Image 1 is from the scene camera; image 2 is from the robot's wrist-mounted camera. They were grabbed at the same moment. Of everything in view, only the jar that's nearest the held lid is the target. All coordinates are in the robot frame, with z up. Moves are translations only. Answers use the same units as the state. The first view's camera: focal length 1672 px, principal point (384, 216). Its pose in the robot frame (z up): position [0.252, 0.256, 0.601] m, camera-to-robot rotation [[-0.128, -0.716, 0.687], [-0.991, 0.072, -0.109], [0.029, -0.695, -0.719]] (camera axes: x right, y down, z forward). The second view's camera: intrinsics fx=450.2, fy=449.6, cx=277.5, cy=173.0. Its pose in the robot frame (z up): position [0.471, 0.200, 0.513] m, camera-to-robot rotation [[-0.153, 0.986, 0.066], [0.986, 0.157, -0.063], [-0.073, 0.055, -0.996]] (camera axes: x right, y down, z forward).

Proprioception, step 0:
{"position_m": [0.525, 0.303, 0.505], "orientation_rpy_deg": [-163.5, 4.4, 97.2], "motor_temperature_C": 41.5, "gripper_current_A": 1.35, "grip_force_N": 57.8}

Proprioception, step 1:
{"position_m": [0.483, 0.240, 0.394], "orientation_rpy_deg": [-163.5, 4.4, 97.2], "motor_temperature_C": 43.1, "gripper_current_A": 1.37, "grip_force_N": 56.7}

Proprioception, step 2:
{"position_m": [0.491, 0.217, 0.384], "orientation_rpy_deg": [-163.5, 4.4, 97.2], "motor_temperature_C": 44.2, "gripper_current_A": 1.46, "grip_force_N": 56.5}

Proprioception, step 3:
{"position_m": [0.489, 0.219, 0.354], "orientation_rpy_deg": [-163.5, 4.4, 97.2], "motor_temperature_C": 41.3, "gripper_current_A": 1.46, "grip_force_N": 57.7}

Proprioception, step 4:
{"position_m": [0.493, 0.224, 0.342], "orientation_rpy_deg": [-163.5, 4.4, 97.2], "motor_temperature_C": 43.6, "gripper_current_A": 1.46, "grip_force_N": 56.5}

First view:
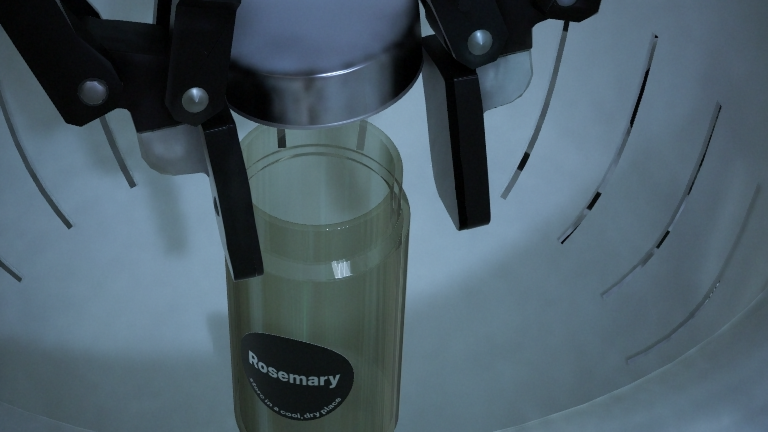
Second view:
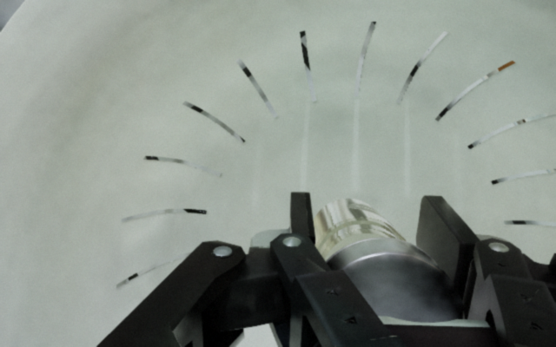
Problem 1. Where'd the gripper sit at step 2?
[0.491, 0.217, 0.384]
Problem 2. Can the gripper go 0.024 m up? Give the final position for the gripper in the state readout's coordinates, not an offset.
[0.493, 0.224, 0.366]
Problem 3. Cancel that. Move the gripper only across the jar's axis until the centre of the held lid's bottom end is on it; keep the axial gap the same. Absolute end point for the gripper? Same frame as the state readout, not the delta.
[0.494, 0.224, 0.342]
